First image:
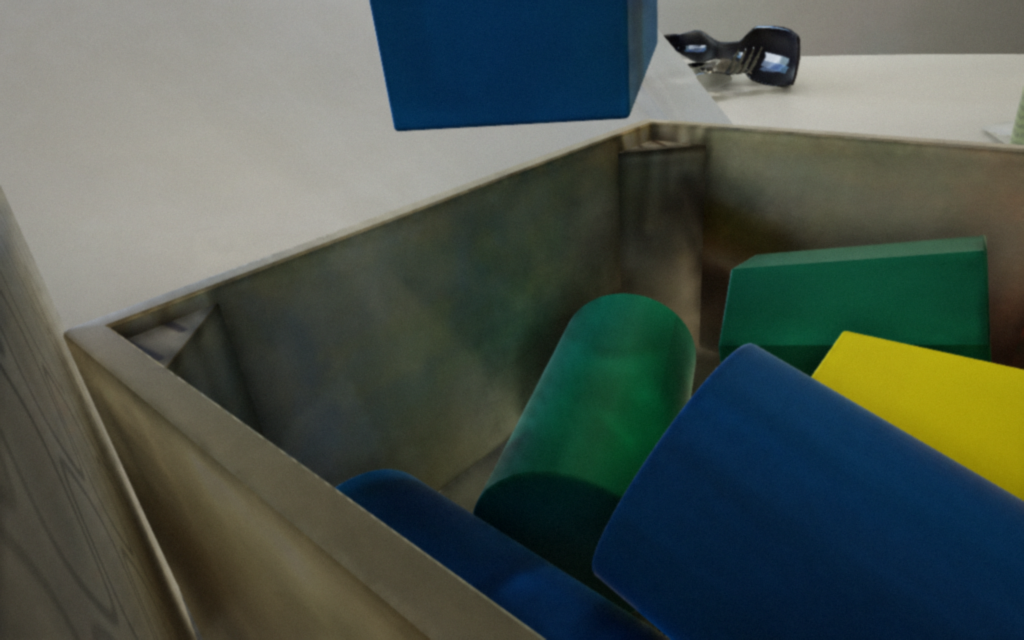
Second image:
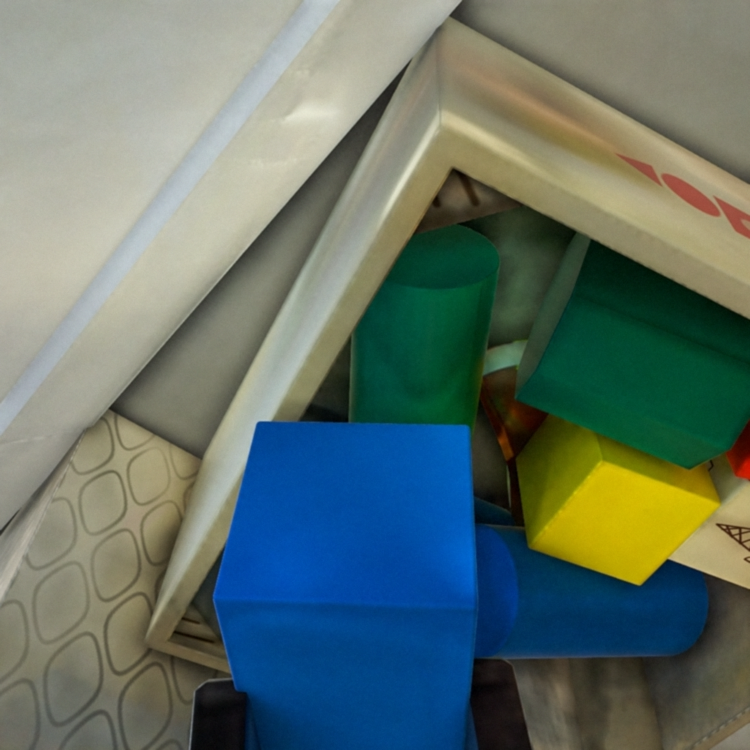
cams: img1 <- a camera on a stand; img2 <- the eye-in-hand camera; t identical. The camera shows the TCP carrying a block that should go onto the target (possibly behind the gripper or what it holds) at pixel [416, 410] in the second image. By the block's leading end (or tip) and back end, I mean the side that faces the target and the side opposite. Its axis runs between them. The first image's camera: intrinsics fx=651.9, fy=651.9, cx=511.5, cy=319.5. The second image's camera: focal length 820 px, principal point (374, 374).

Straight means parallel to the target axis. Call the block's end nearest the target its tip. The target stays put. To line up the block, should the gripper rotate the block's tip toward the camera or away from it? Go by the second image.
Rotate the tip 2° away from the camera.
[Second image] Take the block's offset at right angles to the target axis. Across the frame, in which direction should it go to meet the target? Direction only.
right
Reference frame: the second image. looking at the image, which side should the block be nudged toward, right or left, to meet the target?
right
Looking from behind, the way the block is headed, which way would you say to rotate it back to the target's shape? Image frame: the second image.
Clockwise.
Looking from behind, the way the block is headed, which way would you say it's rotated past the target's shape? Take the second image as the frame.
Counterclockwise.
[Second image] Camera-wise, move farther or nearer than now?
Farther
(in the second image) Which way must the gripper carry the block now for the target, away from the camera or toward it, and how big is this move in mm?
Away from the camera, 7.8 mm.
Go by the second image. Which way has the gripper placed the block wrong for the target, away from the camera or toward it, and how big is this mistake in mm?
Toward the camera, 7.8 mm.
